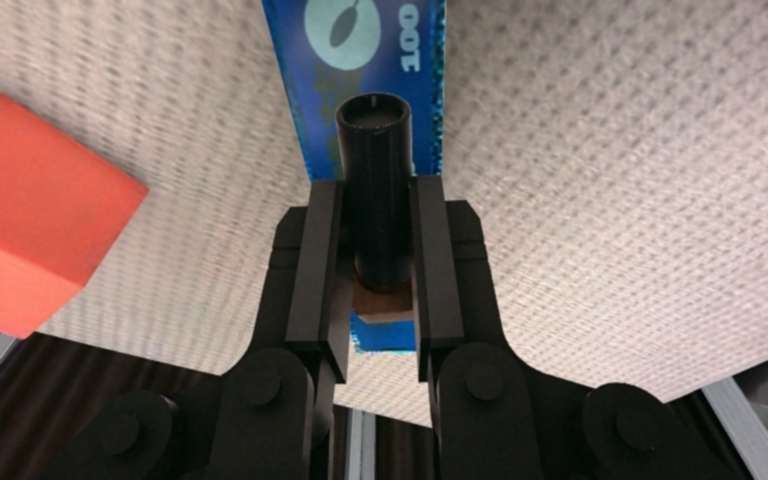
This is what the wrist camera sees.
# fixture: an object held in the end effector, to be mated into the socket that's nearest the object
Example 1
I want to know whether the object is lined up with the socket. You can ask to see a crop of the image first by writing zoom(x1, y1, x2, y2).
zoom(240, 80, 560, 400)
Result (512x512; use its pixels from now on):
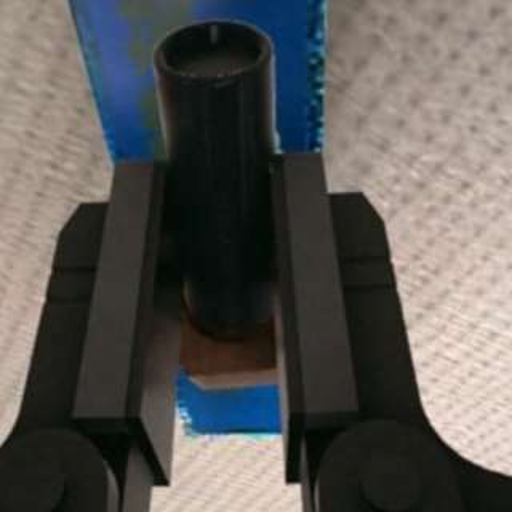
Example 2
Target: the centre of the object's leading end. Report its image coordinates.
(233, 292)
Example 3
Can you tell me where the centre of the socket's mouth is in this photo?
(232, 286)
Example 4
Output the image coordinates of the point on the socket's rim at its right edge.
(289, 286)
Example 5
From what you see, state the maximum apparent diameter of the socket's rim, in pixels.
114 px
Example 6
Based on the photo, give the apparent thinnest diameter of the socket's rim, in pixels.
110 px
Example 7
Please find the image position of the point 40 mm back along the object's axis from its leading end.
(215, 79)
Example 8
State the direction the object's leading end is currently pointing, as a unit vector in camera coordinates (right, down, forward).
[0.06, 0.67, 0.74]
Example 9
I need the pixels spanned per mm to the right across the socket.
5.8
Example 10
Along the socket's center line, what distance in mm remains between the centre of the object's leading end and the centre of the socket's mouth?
Can't tell exactly when looking along the axis: probably 0 to 11 mm. A look from the side would help.
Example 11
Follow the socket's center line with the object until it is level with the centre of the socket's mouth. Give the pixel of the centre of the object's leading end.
(234, 298)
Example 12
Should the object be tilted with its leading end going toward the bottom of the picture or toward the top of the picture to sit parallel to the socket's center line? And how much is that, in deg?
up, 27 deg
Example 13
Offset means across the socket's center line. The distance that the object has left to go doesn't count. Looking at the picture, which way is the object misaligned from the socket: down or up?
Down
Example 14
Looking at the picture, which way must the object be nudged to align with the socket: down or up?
Up
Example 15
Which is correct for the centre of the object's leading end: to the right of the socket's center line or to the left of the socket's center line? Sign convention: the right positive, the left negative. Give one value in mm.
0.3
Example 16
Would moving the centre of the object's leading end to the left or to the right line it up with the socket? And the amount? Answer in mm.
left, 0.3 mm
